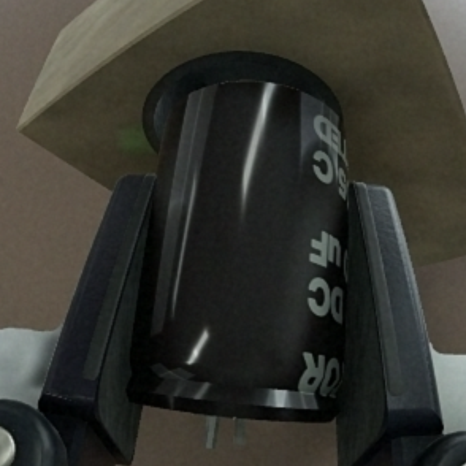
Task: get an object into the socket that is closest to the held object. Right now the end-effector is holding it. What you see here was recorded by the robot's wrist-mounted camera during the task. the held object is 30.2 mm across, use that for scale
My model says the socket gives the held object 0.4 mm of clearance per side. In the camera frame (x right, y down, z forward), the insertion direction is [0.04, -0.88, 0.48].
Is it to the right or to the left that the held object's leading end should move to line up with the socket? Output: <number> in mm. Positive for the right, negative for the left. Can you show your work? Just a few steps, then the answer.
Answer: Leading end at (255, 135), socket at (242, 130)
Gap along the axis ≈ 3.3 mm
Pushed straight in, it lands at (256, 121)
Its miss has a component of 13.5 px to the right
Scale that way ≈ 5.79 px/mm
Offset = 13.5 / 5.79 = 2.3 mm
Final answer: -2.3

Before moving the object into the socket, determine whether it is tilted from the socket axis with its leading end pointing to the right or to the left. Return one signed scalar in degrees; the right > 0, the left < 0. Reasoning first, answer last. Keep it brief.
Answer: Leading end at (255, 135)
30 mm back along its center line: (238, 315)
If it were straight, that would be at (252, 309)
The difference has a component of 14.1 px to the left
At about 7.3 px/mm, that's 14.1 / 7.3 = 1.9 mm
Its tail end leans asin(1.9 / 30) = 4° that way, so its leading end points to the right
Final answer: +4

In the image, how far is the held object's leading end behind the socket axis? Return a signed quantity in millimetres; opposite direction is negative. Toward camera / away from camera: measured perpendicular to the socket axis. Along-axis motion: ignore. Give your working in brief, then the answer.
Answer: Leading end at (255, 135), socket at (242, 130)
Gap along the axis ≈ 3.3 mm
Pushed straight in, it lands at (256, 121)
Its miss has a component of 8.9 px toward the viewer
Scale that way ≈ 3.87 px/mm
Offset = 8.9 / 3.87 = 2.3 mm
Final answer: -2.3

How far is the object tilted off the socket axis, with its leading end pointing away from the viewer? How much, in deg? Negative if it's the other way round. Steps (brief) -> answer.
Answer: Leading end at (255, 135)
30 mm back along its center line: (238, 315)
If it were straight, that would be at (252, 309)
The difference has a component of 8.9 px away from the viewer
At about 2.34 px/mm, that's 8.9 / 2.34 = 3.8 mm
Its tail end leans asin(3.8 / 30) = 7° that way, so its leading end points toward the viewer
Final answer: -7

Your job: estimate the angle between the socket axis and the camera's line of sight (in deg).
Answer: 48°
